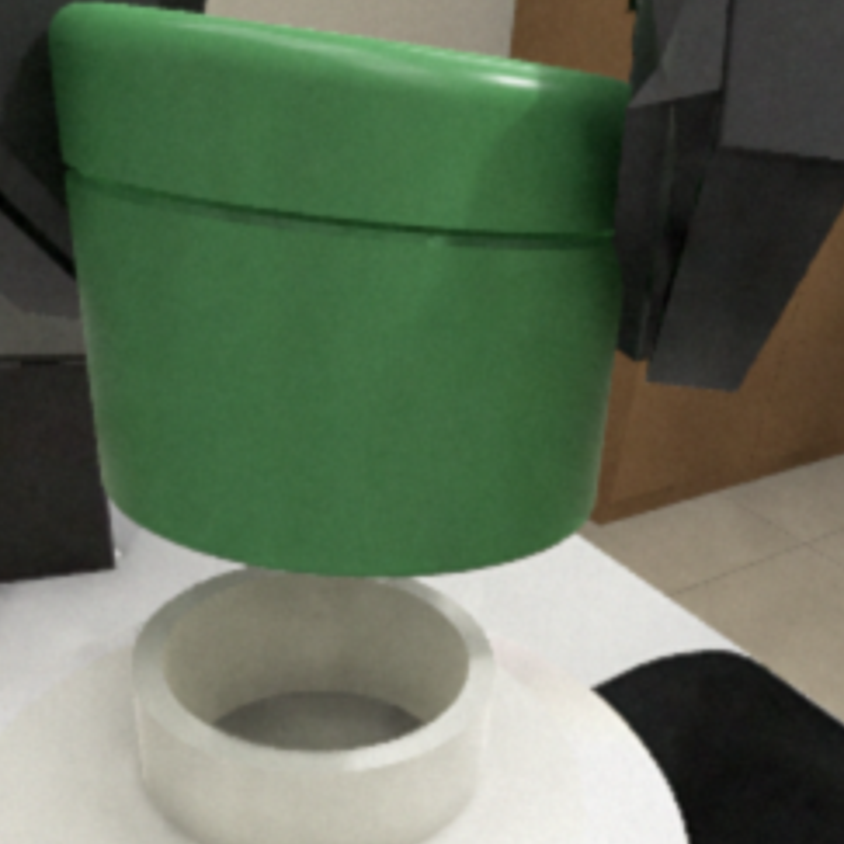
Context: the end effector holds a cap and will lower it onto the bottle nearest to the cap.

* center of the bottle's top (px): (322, 652)

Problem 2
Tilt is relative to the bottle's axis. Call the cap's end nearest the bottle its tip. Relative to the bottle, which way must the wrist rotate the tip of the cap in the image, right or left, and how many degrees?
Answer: Left, 2 degrees
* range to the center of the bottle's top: 7.6 cm

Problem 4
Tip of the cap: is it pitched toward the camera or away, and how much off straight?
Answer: Toward, 7°

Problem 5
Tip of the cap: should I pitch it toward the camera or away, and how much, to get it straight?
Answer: Away, 7°
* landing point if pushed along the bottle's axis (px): (353, 644)

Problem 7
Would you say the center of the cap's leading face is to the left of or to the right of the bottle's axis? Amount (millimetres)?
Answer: 2 mm right

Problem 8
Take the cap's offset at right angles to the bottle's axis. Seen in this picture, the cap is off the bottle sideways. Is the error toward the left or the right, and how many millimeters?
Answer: Toward the right, 2 mm
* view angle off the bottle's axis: 53°
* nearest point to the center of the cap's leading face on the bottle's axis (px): (327, 482)
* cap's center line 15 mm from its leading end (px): (365, 244)
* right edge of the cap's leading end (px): (589, 488)
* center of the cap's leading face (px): (362, 477)

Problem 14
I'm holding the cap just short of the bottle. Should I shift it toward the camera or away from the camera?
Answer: I should shift it toward the camera.

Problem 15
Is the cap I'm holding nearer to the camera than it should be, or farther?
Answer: It's farther than it should be.
